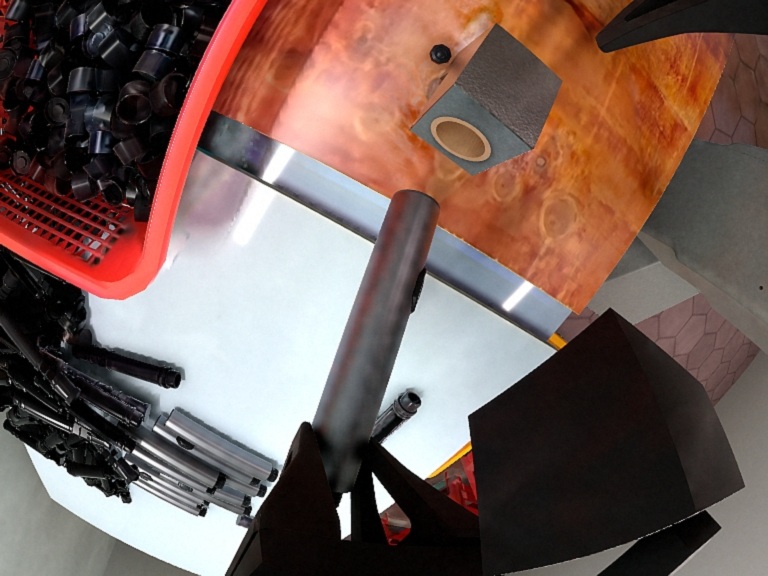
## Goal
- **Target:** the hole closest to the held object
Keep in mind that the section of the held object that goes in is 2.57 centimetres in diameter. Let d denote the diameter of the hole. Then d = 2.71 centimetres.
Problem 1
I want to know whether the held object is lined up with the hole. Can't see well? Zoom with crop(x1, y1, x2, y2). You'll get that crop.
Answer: crop(140, 20, 550, 430)
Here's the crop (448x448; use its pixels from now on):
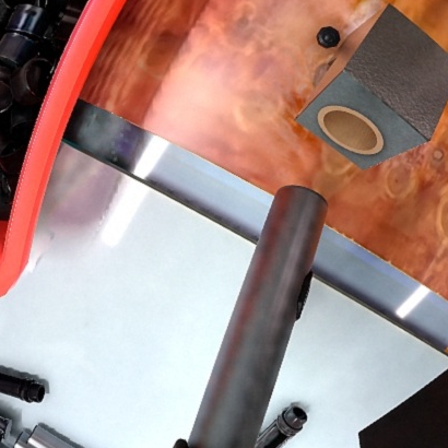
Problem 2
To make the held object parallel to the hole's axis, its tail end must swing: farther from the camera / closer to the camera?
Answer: Farther
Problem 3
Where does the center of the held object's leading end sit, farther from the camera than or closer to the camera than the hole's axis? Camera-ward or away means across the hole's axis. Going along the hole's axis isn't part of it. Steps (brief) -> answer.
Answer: Leading end at (302, 201), hole at (349, 131)
Gap along the axis ≈ 36.5 mm
Pushed straight in, it lands at (336, 143)
Its miss has a component of 17.3 px farther from the camera
Scale that way ≈ 1.04 px/mm
Offset = 17.3 / 1.04 = 16.6 mm
Answer: Farther
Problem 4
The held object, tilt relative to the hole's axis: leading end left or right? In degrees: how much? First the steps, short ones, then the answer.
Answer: Leading end at (302, 201)
50 mm back along its center line: (269, 299)
If it were straight, that would be at (248, 293)
The difference has a component of 20.9 px right
At about 2.31 px/mm, that's 20.9 / 2.31 = 9.0 mm
Its tail end leans asin(9.0 / 50) = 10° that way, so its leading end points left
Answer: Left, 10°
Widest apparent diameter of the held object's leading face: 55 px
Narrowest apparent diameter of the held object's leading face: 28 px
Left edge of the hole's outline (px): (324, 116)
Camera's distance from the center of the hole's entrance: 17.9 cm
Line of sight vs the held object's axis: 59°
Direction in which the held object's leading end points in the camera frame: [0.31, -0.91, 0.28]
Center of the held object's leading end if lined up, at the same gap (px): (313, 193)
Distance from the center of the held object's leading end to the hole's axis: 16.8 mm
